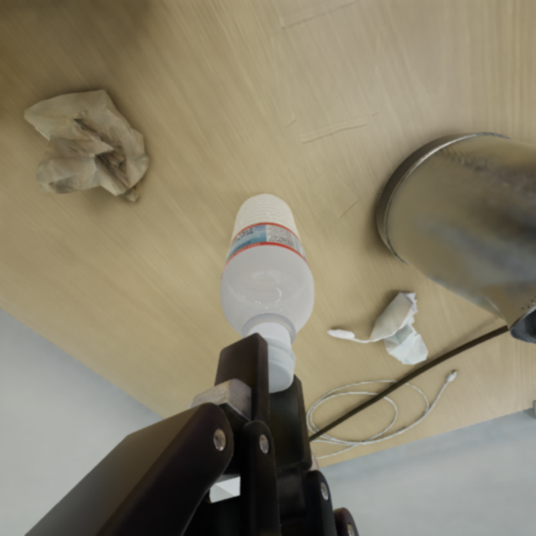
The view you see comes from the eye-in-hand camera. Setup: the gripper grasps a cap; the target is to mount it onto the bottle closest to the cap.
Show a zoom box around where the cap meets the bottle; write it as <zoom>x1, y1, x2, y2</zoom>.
<zoom>200, 290, 310, 400</zoom>
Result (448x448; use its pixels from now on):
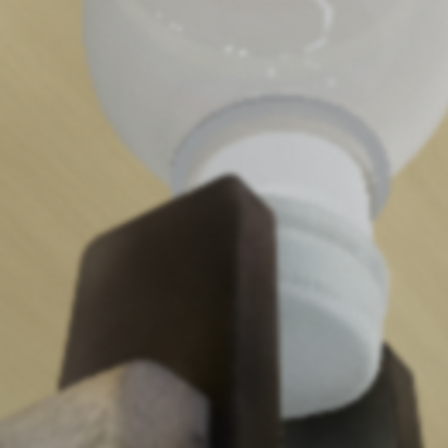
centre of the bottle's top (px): (283, 249)
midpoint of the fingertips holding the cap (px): (259, 307)
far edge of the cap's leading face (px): (274, 338)
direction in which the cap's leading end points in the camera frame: [0.13, -0.57, 0.81]
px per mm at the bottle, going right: 8.1
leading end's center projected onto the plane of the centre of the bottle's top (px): (270, 249)

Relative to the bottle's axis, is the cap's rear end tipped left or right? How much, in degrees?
left, 9°

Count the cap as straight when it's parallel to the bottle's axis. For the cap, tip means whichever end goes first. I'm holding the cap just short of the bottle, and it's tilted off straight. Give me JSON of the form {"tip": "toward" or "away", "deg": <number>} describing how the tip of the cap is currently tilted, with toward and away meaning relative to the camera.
{"tip": "toward", "deg": 4}

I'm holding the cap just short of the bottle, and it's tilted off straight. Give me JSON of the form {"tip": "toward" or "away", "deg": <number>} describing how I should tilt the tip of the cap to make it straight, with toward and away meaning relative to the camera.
{"tip": "away", "deg": 4}
